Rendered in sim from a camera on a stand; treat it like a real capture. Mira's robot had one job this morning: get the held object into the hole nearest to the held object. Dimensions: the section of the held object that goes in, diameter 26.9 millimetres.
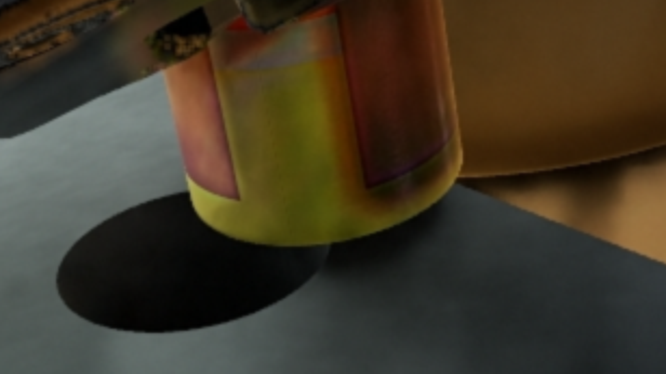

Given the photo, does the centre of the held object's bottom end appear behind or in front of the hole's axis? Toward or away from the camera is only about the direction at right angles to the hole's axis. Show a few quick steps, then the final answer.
Leading end at [325, 181], hole at [190, 255]
Gap along the axis ≈ 2.5 mm
Pushed straight in, it lands at [328, 203]
Its miss has a component of 27.0 px away from the viewer
Scale that way ≈ 4.87 px/mm
Offset = 27.0 / 4.87 = 5.5 mm
Answer: behind
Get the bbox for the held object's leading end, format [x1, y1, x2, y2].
[193, 120, 463, 250]
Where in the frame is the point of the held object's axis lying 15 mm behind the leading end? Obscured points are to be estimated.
[300, 46]
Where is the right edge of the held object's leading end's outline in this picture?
[461, 154]
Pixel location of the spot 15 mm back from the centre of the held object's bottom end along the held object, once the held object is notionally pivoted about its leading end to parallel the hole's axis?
[303, 47]
